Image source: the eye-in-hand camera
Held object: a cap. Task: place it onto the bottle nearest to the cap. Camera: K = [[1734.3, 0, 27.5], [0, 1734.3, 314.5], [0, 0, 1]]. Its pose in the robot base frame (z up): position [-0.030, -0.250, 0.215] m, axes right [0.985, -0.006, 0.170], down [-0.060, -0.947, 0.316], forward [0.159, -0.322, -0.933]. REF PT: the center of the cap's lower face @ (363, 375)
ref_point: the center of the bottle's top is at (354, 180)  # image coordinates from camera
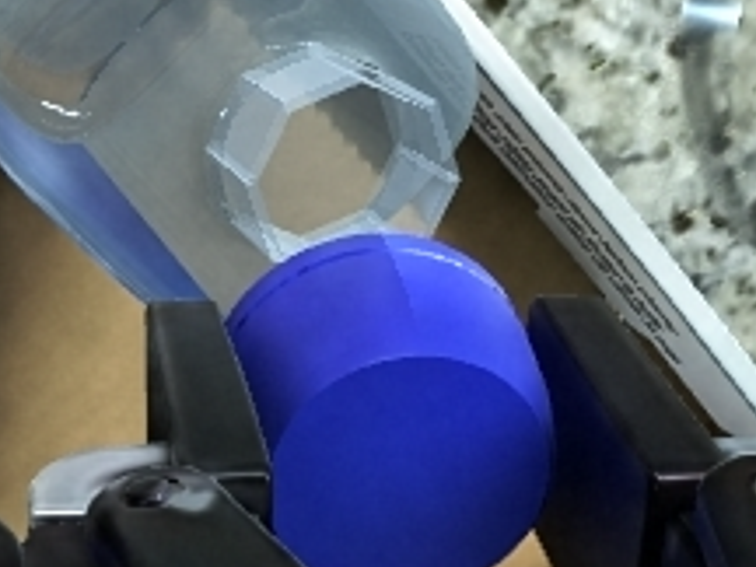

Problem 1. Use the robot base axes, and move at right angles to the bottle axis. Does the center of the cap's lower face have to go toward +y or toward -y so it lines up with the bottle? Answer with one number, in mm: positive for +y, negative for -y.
+12
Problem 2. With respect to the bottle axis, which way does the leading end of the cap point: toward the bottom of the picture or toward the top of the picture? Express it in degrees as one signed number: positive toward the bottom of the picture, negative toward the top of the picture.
-5
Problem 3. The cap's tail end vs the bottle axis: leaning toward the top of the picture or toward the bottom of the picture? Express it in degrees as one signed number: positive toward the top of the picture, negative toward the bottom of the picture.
-5
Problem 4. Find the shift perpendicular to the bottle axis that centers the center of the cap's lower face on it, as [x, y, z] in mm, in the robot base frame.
[9.6, 11.9, 0.0]
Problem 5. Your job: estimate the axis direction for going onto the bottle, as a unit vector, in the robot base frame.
[0.00, 0.00, -1.00]
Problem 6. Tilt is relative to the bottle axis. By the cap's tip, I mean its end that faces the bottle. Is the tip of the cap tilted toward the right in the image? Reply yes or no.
yes
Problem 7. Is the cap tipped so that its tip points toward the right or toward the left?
Its tip points toward the right.
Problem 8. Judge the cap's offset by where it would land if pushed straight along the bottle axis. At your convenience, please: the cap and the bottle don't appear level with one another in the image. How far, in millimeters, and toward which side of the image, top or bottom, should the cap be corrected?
Toward the top, 12 mm
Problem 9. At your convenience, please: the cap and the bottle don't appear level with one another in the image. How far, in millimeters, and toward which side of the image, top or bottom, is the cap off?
Toward the bottom, 12 mm
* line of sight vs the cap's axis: 28 degrees
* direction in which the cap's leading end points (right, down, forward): [-0.01, -0.41, 0.91]
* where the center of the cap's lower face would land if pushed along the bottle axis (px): (270, 282)
